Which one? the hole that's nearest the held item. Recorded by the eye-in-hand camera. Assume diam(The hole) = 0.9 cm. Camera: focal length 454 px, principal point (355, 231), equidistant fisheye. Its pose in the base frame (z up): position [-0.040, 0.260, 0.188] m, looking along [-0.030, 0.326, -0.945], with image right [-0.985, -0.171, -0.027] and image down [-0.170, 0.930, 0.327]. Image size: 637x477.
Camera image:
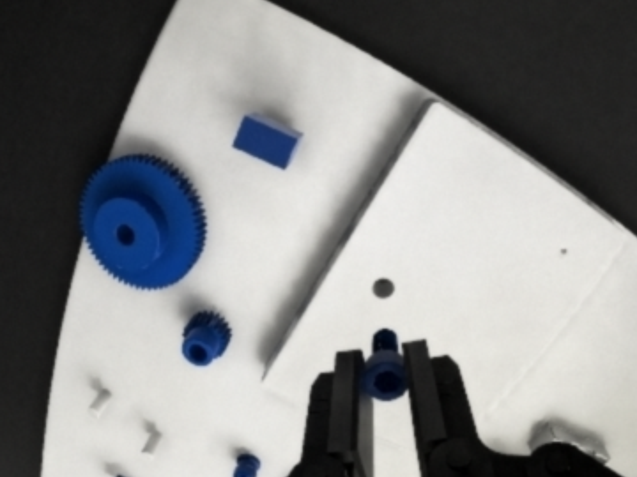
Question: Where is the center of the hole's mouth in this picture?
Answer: (383, 288)
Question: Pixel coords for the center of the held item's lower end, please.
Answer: (384, 339)
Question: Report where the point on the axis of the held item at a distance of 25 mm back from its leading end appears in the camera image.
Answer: (386, 376)
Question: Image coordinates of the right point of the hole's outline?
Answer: (394, 287)
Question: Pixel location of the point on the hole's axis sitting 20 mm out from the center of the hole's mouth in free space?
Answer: (384, 312)
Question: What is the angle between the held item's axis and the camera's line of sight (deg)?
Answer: 25°
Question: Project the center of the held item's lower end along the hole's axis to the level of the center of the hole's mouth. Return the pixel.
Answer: (381, 283)
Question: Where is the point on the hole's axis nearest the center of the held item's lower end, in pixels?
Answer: (386, 345)
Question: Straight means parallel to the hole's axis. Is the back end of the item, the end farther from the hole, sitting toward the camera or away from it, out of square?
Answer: Toward the camera
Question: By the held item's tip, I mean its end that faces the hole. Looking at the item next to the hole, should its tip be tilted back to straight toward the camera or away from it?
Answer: Its tip should be tilted back toward the camera.
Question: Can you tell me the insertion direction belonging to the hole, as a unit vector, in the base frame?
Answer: [0.00, 0.00, -1.00]
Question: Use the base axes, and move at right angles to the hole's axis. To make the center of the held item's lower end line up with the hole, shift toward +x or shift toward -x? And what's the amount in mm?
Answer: -x, 1 mm
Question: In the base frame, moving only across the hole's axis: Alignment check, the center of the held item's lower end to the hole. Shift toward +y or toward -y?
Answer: +y
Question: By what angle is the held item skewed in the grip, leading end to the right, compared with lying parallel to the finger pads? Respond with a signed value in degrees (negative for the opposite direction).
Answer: 0
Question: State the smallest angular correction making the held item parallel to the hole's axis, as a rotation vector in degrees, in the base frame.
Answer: [-8, -2, 0]
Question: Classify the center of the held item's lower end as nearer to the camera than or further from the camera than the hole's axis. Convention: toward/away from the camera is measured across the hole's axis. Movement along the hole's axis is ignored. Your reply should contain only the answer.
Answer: Nearer
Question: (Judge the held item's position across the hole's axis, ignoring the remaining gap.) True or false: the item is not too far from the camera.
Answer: True
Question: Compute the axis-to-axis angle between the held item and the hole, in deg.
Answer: 8°
